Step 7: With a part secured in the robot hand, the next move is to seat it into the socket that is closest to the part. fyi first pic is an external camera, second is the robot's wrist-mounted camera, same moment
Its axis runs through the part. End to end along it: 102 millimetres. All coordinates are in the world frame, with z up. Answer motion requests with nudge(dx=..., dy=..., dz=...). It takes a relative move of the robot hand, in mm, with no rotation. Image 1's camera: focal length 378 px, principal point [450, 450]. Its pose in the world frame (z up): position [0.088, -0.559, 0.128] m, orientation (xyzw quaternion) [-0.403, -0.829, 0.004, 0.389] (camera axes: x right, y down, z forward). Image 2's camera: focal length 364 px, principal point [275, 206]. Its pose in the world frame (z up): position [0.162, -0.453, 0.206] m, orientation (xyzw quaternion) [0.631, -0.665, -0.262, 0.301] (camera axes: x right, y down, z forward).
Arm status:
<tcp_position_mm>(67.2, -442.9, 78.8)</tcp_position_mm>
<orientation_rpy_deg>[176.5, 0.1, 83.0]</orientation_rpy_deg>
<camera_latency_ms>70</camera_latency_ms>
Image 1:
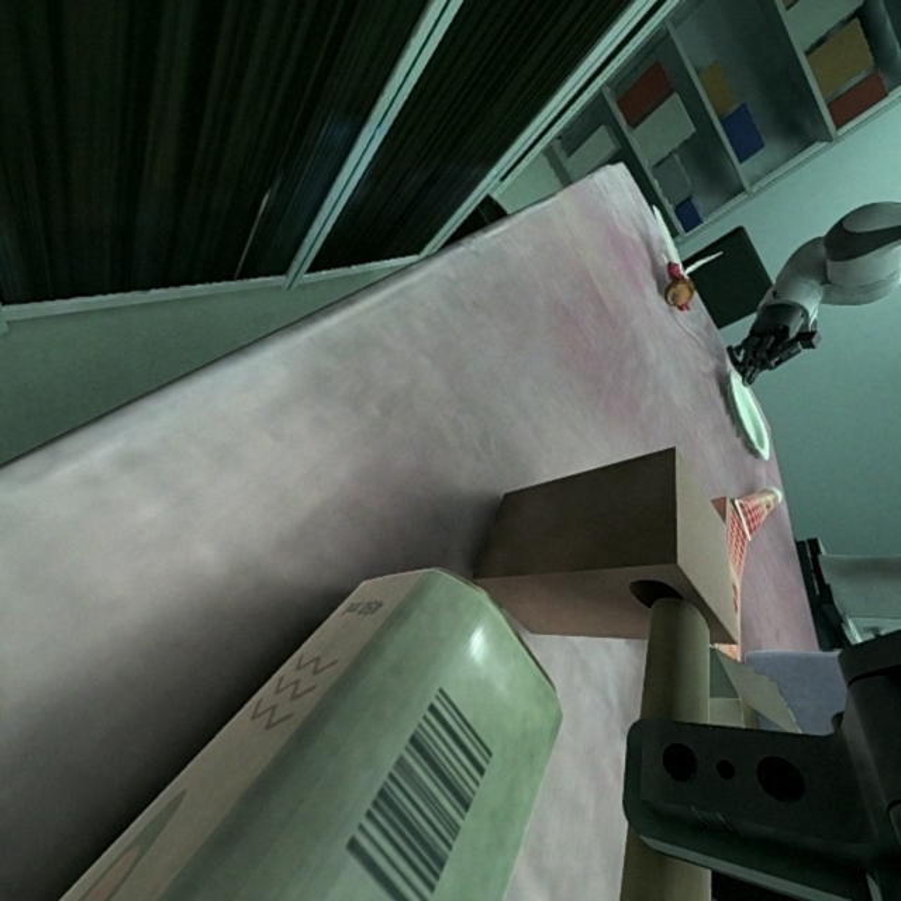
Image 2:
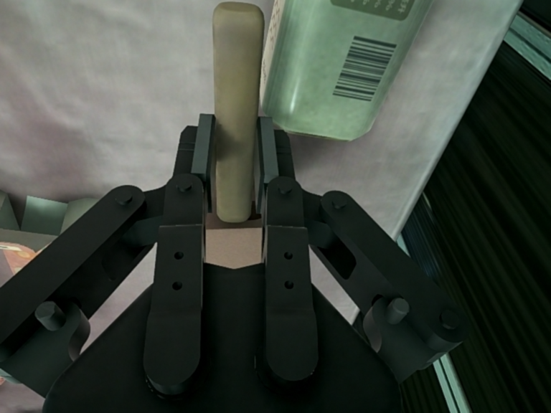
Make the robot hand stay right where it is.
nudge(dx=0.0, dy=0.0, dz=0.0)
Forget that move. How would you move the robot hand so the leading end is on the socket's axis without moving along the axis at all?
nudge(dx=0.0, dy=-8.5, dz=-3.0)
